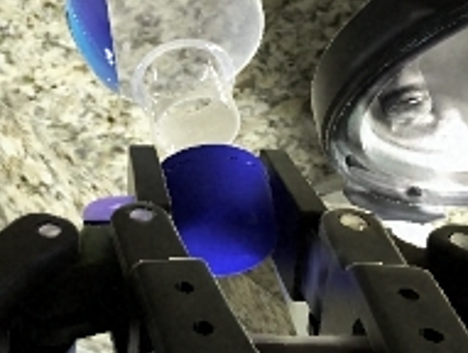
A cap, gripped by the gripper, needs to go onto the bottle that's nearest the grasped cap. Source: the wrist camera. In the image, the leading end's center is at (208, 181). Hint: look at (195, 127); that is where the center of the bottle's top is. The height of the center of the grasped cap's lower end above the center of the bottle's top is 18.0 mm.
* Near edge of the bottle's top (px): (186, 94)
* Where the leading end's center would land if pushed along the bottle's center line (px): (195, 133)
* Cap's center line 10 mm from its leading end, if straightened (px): (216, 211)
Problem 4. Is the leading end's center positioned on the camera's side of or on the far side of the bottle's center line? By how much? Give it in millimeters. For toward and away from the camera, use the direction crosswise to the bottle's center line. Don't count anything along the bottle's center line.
2.1 mm to the far side
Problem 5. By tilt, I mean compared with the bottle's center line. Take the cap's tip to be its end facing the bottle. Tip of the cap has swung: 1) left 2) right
2
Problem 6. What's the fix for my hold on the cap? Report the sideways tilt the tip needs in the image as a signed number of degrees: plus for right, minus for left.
-6°
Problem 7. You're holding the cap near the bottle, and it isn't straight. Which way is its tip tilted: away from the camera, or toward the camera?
toward
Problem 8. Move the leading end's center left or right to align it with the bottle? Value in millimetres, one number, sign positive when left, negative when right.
-0.7
